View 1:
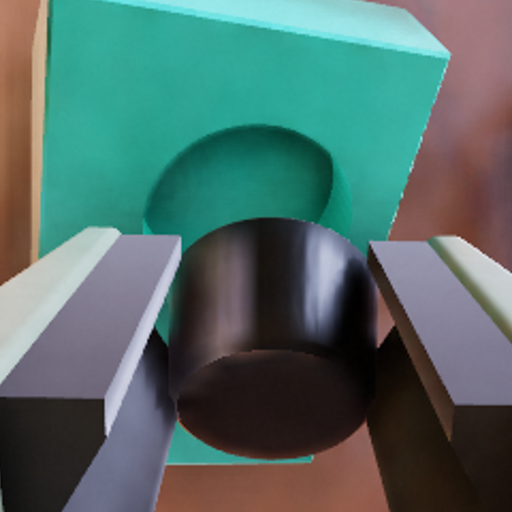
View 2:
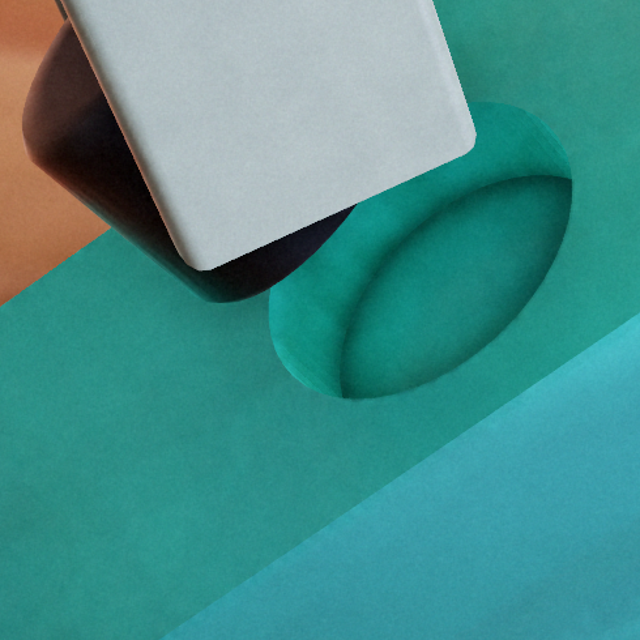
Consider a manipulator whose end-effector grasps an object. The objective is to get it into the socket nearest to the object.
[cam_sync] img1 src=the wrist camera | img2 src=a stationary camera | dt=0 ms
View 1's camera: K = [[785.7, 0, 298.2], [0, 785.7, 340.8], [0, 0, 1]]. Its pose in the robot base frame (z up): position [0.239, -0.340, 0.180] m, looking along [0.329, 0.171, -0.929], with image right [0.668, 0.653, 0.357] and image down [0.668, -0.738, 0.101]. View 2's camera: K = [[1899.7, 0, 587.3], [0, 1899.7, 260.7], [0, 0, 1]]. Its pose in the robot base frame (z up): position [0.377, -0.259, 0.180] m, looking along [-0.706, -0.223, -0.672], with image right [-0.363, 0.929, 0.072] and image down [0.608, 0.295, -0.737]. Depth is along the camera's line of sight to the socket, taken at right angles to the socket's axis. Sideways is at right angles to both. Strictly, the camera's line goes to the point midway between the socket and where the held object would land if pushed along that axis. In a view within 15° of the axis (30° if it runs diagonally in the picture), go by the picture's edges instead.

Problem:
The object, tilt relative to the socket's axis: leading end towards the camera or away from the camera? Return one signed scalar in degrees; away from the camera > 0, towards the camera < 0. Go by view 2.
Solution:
-12
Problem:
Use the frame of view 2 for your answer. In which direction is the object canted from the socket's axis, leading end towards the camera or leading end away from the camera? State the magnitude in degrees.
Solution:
12 deg towards
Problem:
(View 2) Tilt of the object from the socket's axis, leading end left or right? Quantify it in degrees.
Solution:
9 deg right
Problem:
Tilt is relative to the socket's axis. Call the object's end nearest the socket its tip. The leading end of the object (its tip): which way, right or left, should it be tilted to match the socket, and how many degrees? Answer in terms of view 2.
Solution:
Left, 9°
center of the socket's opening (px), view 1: (250, 224)
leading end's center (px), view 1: (273, 294)
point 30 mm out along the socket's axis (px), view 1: (293, 350)
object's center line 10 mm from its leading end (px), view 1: (273, 350)
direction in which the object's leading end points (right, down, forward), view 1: [-0.02, -0.76, 0.65]
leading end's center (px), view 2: (301, 159)
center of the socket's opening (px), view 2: (415, 244)
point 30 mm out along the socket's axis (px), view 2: (212, 31)
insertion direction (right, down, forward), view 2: [0.47, 0.55, 0.69]
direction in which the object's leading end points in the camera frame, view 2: [0.67, 0.52, 0.53]
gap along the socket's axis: 1.6 cm
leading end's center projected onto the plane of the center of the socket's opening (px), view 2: (401, 261)
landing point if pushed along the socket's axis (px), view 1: (253, 235)
